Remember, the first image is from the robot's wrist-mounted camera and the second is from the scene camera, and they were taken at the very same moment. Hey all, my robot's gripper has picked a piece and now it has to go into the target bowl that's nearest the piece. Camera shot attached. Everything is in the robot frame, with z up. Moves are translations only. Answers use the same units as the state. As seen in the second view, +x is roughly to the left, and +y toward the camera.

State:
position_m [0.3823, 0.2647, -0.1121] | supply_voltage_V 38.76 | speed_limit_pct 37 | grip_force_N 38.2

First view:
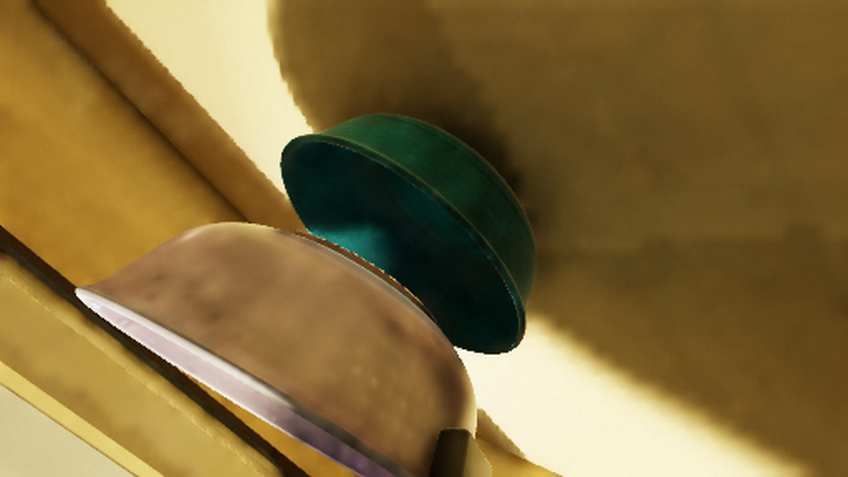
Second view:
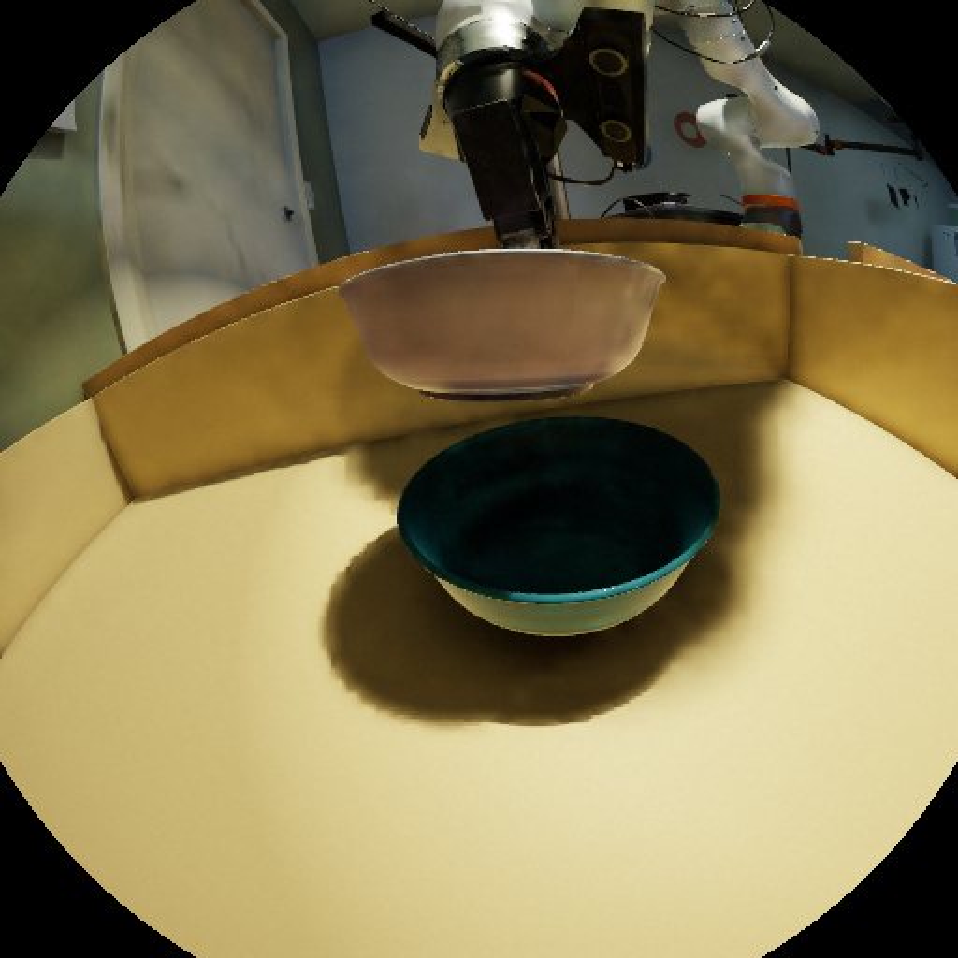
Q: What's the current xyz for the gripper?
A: [0.3823, 0.2647, -0.1121]
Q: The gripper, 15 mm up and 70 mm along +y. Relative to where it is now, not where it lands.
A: [0.0000, 0.0700, 0.0150]
